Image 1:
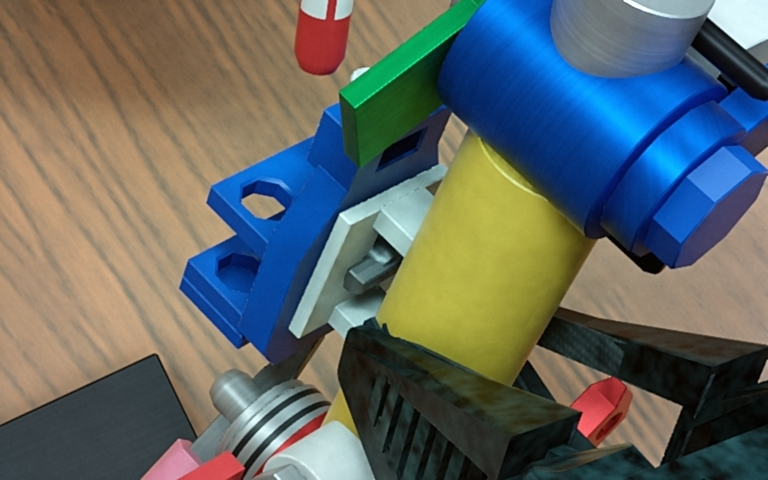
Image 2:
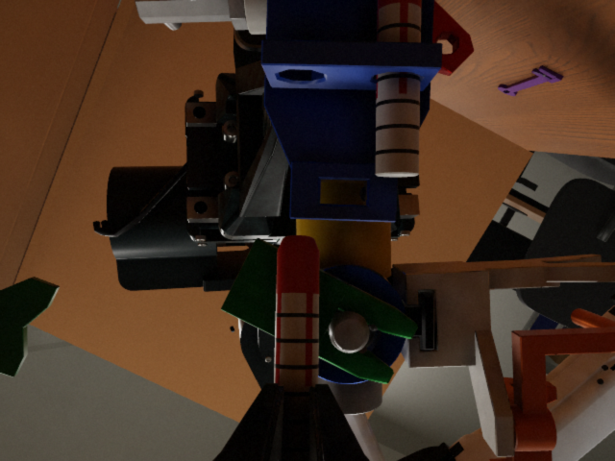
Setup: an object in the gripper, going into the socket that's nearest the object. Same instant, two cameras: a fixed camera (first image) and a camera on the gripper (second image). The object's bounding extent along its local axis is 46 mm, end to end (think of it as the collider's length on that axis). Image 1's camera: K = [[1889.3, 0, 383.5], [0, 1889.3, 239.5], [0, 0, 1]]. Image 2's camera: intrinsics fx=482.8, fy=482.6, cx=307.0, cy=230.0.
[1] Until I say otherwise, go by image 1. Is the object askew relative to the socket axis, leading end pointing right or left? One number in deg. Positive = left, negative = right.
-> -11
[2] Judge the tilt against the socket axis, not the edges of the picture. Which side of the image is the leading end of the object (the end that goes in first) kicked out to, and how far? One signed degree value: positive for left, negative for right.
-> -11°
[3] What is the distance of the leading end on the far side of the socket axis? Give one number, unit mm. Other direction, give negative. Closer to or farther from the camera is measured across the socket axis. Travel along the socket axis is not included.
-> 0.0
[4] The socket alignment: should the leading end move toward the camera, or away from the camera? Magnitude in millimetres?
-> 0.0 mm
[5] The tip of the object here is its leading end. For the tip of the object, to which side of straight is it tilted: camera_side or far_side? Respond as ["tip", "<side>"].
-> ["tip", "camera_side"]
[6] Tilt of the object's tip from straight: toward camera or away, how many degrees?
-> Toward, 8°
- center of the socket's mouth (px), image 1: (268, 198)
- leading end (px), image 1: (317, 66)
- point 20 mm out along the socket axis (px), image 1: (296, 123)
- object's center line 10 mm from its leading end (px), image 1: (324, 16)
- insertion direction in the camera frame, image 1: [-0.29, 0.66, 0.70]
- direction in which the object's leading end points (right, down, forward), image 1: [-0.14, 0.80, 0.59]
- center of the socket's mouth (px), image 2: (301, 76)
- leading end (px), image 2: (298, 237)
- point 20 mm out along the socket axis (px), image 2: (299, 171)
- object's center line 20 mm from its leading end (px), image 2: (296, 333)
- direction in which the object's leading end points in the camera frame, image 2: [0.01, -0.98, 0.19]
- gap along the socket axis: 34.1 mm
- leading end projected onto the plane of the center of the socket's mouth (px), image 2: (301, 76)
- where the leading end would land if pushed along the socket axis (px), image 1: (268, 198)
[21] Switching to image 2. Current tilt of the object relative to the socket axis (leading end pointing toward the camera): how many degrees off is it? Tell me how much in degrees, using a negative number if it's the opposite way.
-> -13
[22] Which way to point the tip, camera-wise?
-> Toward the camera.
